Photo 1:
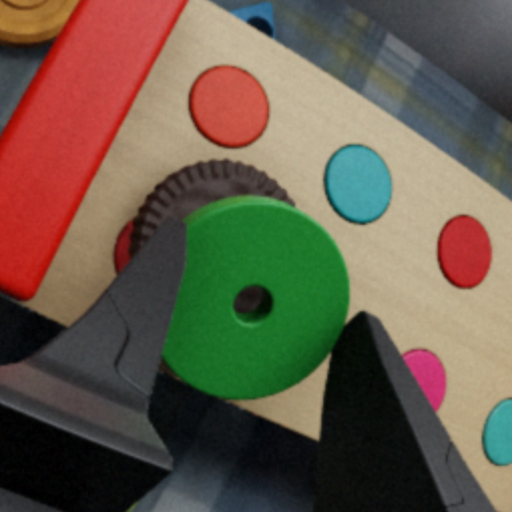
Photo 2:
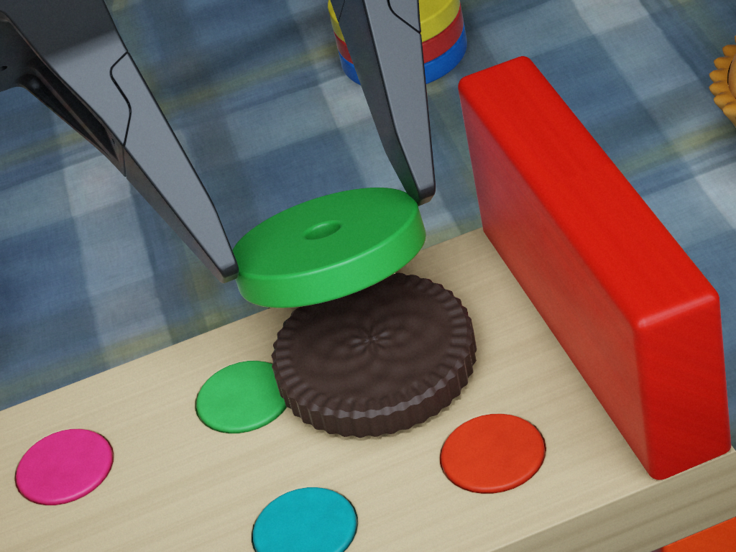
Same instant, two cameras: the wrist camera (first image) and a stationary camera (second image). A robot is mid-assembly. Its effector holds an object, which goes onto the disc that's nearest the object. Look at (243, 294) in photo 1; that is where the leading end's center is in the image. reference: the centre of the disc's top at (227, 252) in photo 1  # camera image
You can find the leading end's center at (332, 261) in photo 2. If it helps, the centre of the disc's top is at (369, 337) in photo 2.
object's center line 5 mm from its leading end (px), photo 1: (249, 301)
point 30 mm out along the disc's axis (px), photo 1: (282, 244)
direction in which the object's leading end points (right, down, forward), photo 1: [-0.14, -0.21, 0.97]
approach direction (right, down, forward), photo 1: [-0.28, 0.08, 0.96]
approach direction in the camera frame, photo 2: [0.18, 0.74, 0.65]
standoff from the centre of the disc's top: 16.0 mm
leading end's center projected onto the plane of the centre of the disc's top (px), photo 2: (346, 313)
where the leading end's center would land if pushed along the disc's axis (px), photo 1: (218, 294)

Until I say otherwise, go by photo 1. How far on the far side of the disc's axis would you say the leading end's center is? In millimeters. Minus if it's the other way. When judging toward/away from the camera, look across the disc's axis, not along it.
-3.2

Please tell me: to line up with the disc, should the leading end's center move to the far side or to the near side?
far side

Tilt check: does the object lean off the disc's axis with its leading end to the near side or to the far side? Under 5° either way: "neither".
far side

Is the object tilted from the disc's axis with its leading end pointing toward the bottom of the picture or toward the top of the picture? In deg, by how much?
up, 16°

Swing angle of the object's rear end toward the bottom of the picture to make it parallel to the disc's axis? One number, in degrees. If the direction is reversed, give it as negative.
-16
